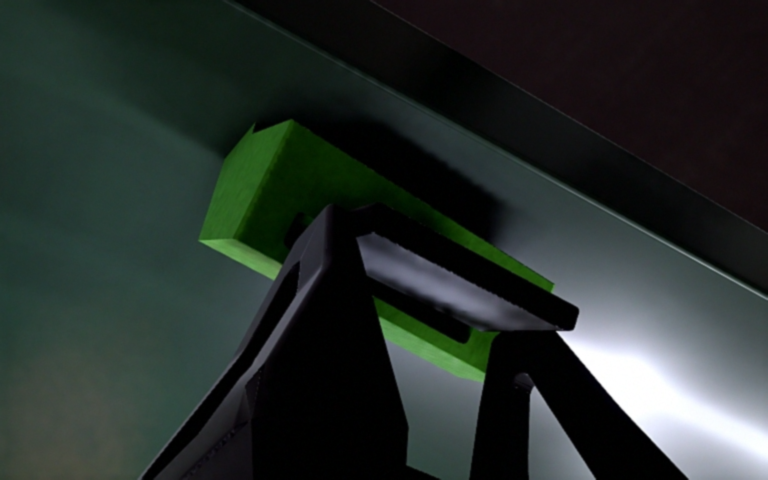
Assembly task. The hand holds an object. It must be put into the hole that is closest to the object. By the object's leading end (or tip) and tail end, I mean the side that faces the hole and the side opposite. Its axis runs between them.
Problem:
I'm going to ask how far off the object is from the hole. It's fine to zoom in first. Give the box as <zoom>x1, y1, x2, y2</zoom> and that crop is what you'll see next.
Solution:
<zoom>190, 40, 590, 440</zoom>
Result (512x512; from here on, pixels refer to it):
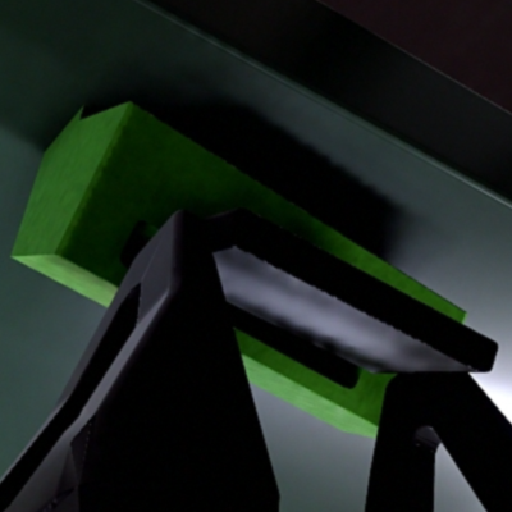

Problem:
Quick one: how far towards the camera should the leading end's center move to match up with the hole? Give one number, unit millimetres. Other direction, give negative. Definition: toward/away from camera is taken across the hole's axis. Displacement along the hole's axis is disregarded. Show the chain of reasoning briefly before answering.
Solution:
Leading end at [269, 307], hole at [251, 309]
Gap along the axis ≈ 2.7 mm
Pushed straight in, it lands at [261, 306]
Its miss has a component of 10.1 px further from the camera
Scale that way ≈ 4.82 px/mm
Offset = 10.1 / 4.82 = 2.1 mm
Answer: 2.1

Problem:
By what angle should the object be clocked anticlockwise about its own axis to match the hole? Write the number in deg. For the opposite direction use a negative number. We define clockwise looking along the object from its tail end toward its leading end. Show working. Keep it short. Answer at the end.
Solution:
Across its leading end, its midline runs from [264, 321] to [274, 292]
Matched to the hole, that would run from [263, 321] to [274, 293]
So it's rolled about 2° anticlockwise
Answer: -2

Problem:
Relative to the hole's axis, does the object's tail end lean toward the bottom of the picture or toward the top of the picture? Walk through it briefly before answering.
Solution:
Leading end at [269, 307]
30 mm back along its center line: [361, 295]
If it were straight, that would be at [365, 312]
The difference has a component of 16.2 px toward the top of the picture
At about 6.47 px/mm, that's 16.2 / 6.47 = 2.5 mm
Its tail end leans asin(2.5 / 30) = 5° that way, so its leading end points toward the bottom of the picture
Answer: Up

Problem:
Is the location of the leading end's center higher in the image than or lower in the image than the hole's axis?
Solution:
Higher

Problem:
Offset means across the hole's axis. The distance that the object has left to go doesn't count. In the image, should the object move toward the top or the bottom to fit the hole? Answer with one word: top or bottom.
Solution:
bottom

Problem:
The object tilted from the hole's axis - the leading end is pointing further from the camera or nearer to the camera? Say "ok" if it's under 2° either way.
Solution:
ok

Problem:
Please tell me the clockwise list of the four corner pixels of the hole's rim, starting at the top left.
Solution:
[138, 217], [370, 350], [353, 392], [116, 262]

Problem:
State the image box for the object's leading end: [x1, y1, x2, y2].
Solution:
[141, 232, 383, 375]

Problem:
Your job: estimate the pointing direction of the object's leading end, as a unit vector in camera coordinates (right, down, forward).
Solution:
[-0.46, 0.10, 0.88]

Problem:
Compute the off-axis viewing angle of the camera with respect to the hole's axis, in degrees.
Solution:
29°
